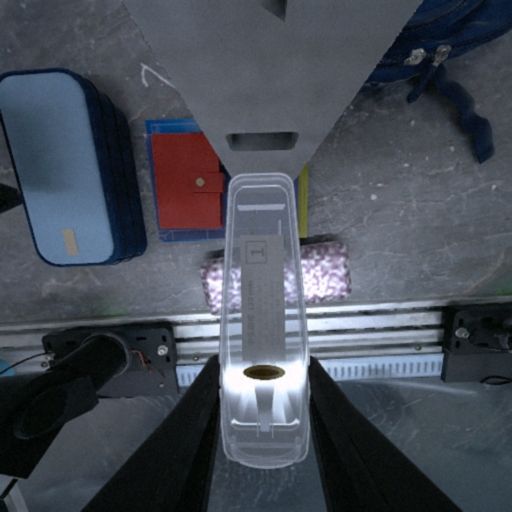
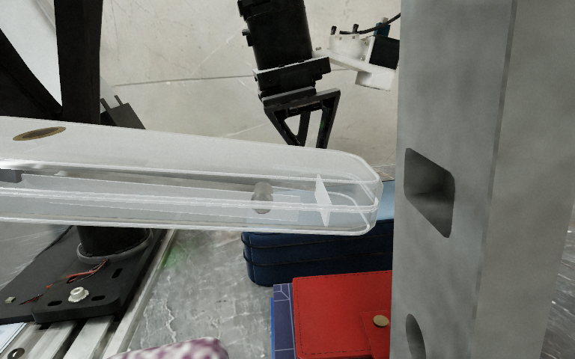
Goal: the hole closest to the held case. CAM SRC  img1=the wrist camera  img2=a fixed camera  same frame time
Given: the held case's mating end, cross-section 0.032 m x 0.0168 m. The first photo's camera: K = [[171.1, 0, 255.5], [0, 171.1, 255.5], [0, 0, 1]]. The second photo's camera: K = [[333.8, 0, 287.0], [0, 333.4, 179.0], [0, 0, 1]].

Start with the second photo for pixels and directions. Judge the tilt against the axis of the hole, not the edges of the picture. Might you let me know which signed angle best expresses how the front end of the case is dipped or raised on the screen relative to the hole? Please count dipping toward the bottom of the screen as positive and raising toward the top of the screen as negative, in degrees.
+9°

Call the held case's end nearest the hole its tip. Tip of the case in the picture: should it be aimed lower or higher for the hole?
higher

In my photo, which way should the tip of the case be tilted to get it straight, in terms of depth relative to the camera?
Toward the camera

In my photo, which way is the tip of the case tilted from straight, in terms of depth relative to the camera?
Away from the camera

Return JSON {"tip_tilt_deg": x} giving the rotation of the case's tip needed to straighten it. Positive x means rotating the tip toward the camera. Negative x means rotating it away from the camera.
{"tip_tilt_deg": 5}
